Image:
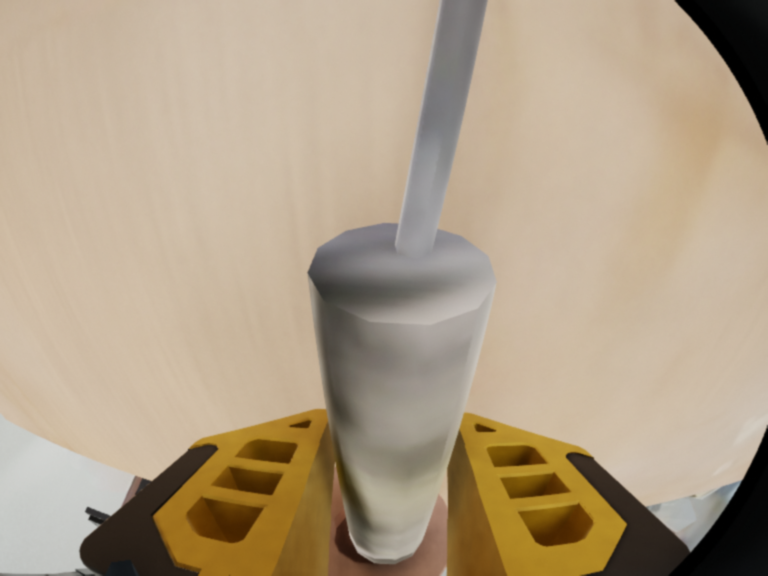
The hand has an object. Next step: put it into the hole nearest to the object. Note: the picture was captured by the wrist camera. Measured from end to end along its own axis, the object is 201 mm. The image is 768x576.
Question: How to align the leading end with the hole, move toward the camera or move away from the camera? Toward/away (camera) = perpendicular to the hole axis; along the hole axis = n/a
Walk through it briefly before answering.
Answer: Leading end at (386, 531), hole at (368, 530)
Gap along the axis ≈ 2.2 mm
Pushed straight in, it lands at (386, 533)
Its miss has a component of 2.4 px toward the camera
Scale that way ≈ 2.38 px/mm
Offset = 2.4 / 2.38 = 1.0 mm
=> Away
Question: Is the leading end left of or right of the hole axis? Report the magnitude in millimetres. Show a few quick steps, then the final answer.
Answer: Leading end at (386, 531), hole at (368, 530)
Gap along the axis ≈ 2.2 mm
Pushed straight in, it lands at (386, 533)
Its miss has a component of 17.7 px right
Scale that way ≈ 2.7 px/mm
Offset = 17.7 / 2.7 = 6.6 mm
=> Right, 6.6 mm
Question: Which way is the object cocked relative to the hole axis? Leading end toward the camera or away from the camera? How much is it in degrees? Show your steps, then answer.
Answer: If it were straight, the object would be seen about 19° from end-on
It's seen about 18° from end-on
Its tail end leans 19 - 18 = 1° toward the camera, so its leading end points away from the camera
=> Away, 1°
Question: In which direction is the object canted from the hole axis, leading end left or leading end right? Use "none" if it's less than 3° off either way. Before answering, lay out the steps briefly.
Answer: Leading end at (386, 531)
50 mm back along its center line: (393, 474)
If it were straight, that would be at (391, 471)
The difference has a component of 2.1 px right
At about 3.84 px/mm, that's 2.1 / 3.84 = 0.5 mm
Its tail end leans asin(0.5 / 50) = 1° that way, so its leading end points left
=> none
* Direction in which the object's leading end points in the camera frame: [-0.03, 0.81, 0.58]
